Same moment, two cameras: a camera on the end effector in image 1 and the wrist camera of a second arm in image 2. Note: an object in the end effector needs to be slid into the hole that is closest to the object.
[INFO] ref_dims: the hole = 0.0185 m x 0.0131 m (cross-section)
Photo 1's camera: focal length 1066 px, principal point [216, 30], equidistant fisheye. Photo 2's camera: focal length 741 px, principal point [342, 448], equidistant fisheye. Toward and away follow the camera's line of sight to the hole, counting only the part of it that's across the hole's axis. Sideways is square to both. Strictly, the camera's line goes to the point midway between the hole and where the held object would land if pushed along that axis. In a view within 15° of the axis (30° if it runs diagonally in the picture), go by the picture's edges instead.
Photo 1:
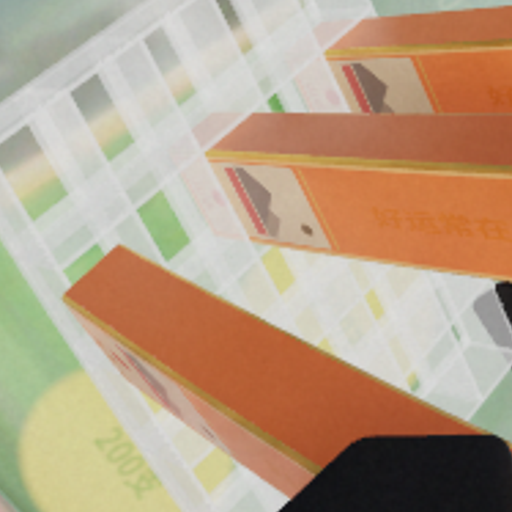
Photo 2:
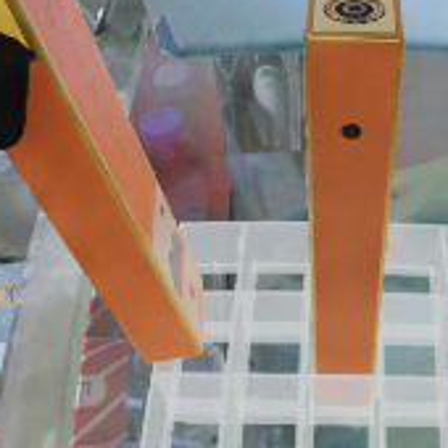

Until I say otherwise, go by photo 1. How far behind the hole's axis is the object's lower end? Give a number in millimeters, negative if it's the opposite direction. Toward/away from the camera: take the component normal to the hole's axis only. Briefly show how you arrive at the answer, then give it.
Photo 1: leading end at [122, 312], hole at [130, 294]
Photo 2: leading end at [175, 321], hole at [196, 331]
Let g be the gap along the axis, d the offset away from photo 1's camera, and s the offset downward in photo 1
s ≈ 2.7 mm
In photo 1 it looks -0.3 mm out along the axis: 0.55 g + 0.84 d - 0.01 s = -0.3
In photo 2 it looks 2.9 mm out along the axis: 0.61 g - 0.75 d - 0.25 s = 2.9
Solving: g = 3.0 mm, d = -2.3 mm
Answer: -2.3
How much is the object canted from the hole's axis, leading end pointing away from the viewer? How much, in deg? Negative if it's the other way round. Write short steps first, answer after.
Leading end at [122, 312]
30 mm back along its center line: [245, 391]
If it were straight, that would be at [261, 355]
The difference has a component of 2.9 px toward the viewer
At about 6.69 px/mm, that's 2.9 / 6.69 = 0.4 mm
Its back end leans asin(0.4 / 30) = 1° that way, so its leading end points away from the viewer
Answer: 1
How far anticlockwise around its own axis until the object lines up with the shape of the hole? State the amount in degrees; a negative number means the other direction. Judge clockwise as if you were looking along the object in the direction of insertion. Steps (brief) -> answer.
Across its leading end, its midline runs from [92, 340] to [152, 284]
Matched to the hole, that would run from [90, 336] to [154, 288]
So it's rolled about 7° anticlockwise
Answer: -7
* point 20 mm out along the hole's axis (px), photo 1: [215, 318]
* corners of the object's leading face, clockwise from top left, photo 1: [57, 295], [119, 239], [183, 326], [126, 381]
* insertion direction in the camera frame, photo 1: [-0.59, 0.05, 0.80]
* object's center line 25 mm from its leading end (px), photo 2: [129, 239]
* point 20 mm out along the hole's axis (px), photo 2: [178, 262]
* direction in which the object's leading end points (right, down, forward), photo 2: [0.11, 0.39, 0.91]
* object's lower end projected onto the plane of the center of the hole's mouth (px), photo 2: [178, 330]
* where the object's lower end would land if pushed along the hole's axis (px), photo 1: [111, 308]
